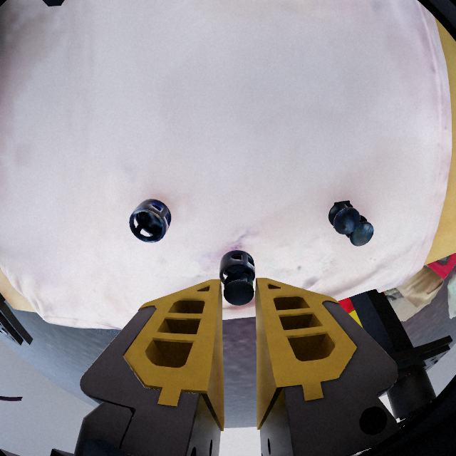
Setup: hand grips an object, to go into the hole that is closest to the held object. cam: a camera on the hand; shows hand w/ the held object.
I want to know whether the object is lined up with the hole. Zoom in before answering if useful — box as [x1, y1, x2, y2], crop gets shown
[190, 240, 290, 340]
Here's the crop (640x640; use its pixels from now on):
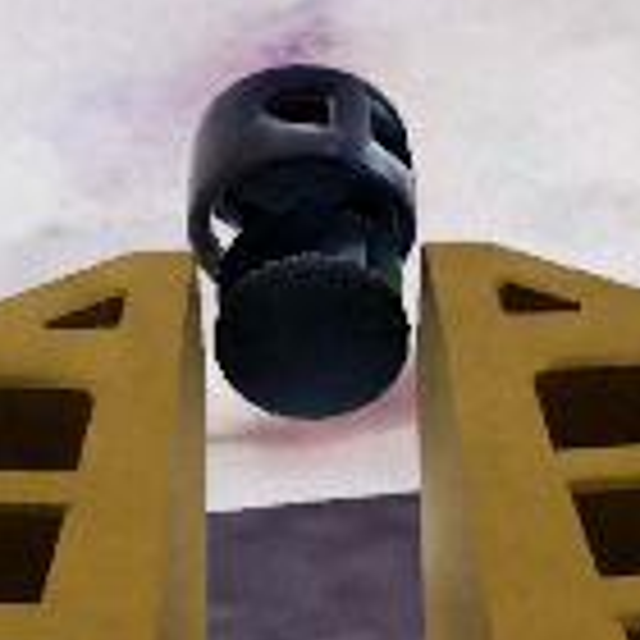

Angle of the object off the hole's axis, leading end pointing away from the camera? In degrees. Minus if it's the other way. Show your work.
If it were straight, the object would be seen about 46° from end-on
It's seen about 34° from end-on
Its tail end leans 46 - 34 = 12° toward the camera, so its leading end points away from the camera
Answer: 12

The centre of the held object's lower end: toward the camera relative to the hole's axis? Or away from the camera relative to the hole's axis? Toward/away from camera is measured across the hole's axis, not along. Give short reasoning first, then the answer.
Leading end at (309,283), hole at (302,239)
Gap along the axis ≈ 1.9 mm
Pushed straight in, it lands at (309,264)
Its miss has a component of 26.1 px away from the camera
Scale that way ≈ 10.07 px/mm
Offset = 26.1 / 10.07 = 2.6 mm
Answer: Away

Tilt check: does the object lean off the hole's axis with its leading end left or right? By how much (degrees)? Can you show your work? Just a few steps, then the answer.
Leading end at (309,283)
10 mm back along its center line: (312,370)
If it were straight, that would be at (312,392)
The difference has a component of 1.0 px right
At about 15.55 px/mm, that's 1.0 / 15.55 = 0.1 mm
Its tail end leans asin(0.1 / 10) = 1° that way, so its leading end points left
Answer: Left, 1°
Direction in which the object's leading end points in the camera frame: [0.02, -0.34, 0.94]
